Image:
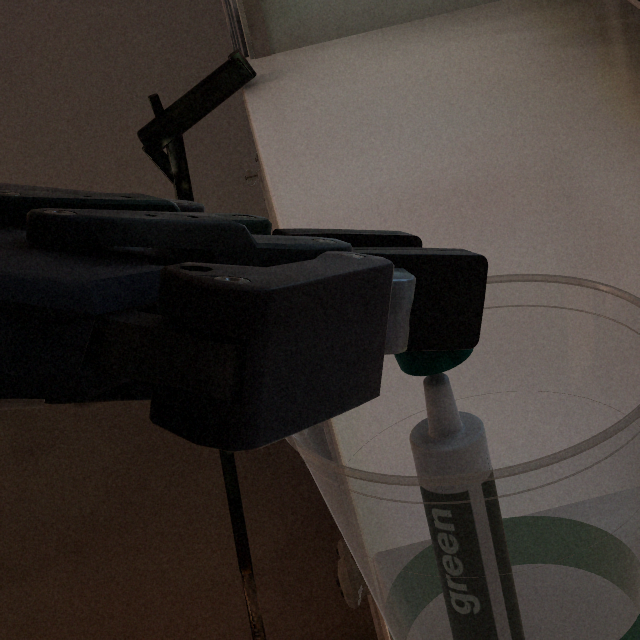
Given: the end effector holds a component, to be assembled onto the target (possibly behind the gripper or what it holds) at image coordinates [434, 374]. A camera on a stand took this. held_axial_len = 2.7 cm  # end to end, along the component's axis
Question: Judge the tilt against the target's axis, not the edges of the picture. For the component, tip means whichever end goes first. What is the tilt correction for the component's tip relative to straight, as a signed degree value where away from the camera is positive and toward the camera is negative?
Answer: -2°

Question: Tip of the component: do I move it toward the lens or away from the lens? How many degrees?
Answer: Toward the lens, 2°

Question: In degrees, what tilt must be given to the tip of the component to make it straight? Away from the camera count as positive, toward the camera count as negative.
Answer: -2°

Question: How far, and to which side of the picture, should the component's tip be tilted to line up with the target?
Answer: 9° to the left

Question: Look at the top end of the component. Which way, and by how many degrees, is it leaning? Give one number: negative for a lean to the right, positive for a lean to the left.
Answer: +9°

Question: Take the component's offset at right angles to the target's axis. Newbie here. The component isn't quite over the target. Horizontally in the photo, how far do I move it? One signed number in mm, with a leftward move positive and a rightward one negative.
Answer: +1 mm

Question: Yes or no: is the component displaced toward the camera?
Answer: No
